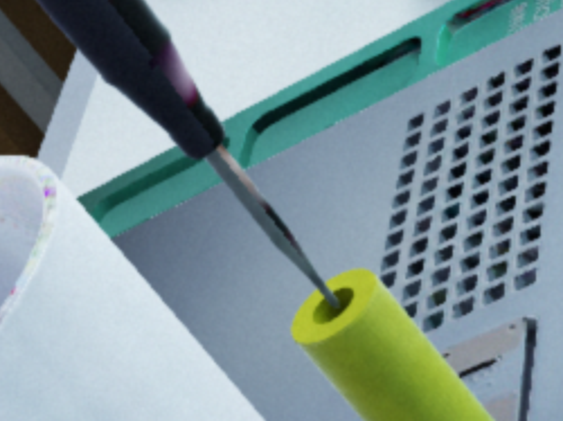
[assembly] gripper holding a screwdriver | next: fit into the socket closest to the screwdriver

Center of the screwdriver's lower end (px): (338, 308)
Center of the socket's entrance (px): (333, 305)
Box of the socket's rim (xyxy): [312, 287, 354, 324]
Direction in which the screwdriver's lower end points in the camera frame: [0.57, 0.69, 0.44]
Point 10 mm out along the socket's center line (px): (296, 261)
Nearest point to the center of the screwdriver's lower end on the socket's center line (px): (327, 299)
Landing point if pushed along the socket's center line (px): (344, 314)

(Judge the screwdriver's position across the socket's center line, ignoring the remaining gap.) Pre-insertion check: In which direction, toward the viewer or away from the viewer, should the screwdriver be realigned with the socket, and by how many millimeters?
Away from the viewer, 4.8 mm

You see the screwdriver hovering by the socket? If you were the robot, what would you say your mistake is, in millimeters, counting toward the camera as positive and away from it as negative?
+4.8 mm

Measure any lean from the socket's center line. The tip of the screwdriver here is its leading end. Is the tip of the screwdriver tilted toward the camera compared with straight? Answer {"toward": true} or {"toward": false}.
{"toward": true}

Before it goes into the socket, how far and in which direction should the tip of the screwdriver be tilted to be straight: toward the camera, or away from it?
2° away from the camera

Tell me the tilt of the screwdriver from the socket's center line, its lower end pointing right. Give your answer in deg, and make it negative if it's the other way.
-1
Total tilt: 2°
